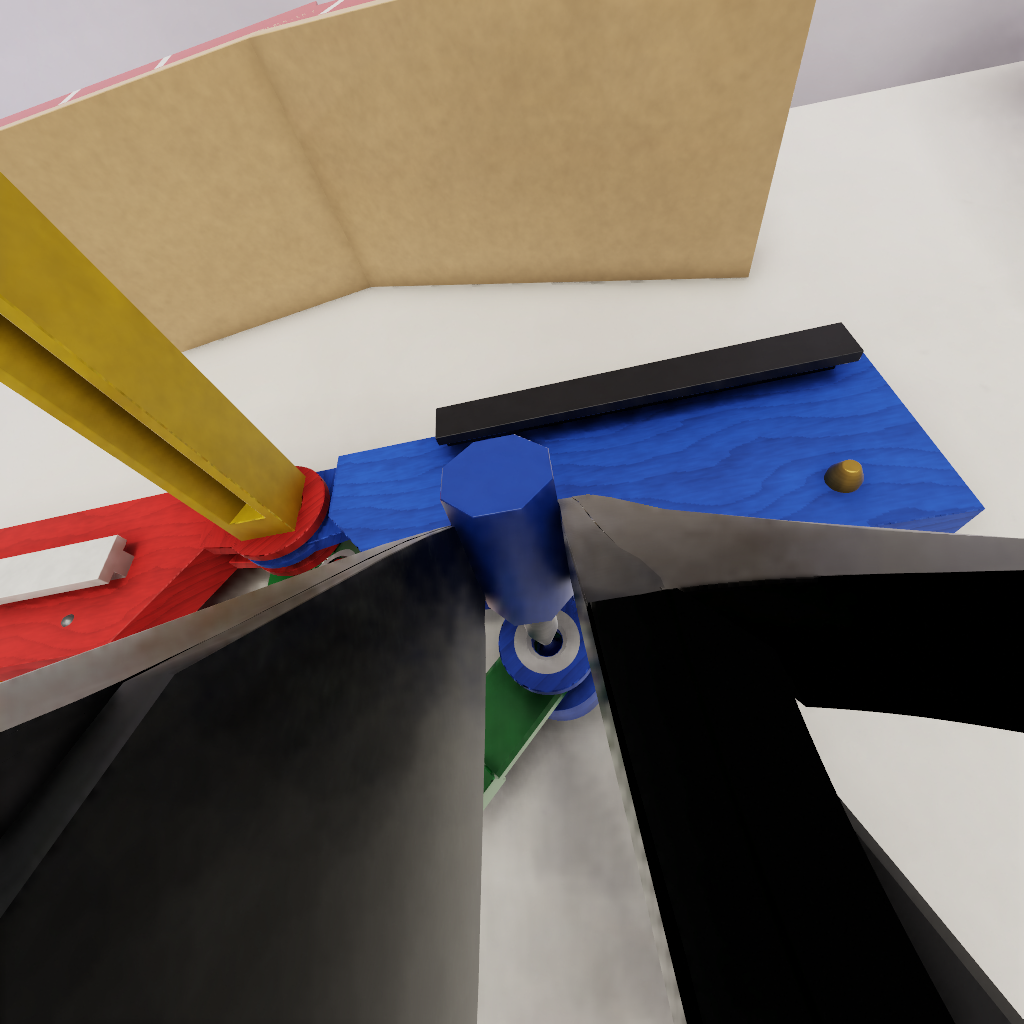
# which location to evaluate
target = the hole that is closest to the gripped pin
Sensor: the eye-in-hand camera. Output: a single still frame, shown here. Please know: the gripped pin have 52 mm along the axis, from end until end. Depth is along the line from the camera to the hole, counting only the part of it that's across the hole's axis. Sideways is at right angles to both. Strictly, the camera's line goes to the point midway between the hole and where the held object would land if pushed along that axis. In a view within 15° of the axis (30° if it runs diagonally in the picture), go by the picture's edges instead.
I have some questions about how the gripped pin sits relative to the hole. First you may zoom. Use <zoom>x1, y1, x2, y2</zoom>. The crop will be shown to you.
<zoom>470, 540, 640, 710</zoom>
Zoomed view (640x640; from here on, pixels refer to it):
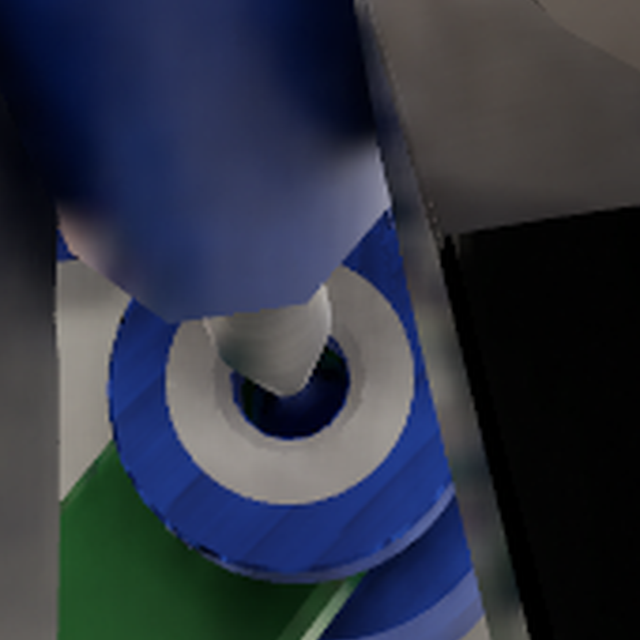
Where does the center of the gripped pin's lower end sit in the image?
(287, 378)
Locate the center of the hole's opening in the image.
(288, 374)
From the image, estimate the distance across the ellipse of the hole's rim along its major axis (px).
135 px
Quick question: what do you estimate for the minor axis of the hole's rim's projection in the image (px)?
131 px
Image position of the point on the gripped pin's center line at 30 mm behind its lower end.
(199, 89)
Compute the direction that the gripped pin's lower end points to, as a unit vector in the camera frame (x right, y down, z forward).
[0.19, 0.66, 0.72]
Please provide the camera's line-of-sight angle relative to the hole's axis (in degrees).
17.8°
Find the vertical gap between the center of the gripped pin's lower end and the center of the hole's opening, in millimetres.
6.8 mm
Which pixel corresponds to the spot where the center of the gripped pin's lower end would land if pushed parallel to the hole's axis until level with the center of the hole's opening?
(302, 408)
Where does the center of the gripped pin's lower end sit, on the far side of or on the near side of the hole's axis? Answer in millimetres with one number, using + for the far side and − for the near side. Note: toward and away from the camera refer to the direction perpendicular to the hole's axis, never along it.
-2.3
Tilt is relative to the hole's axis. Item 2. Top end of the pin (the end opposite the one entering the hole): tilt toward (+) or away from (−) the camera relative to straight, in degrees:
-9.1°
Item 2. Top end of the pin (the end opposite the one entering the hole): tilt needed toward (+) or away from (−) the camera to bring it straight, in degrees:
9.1°
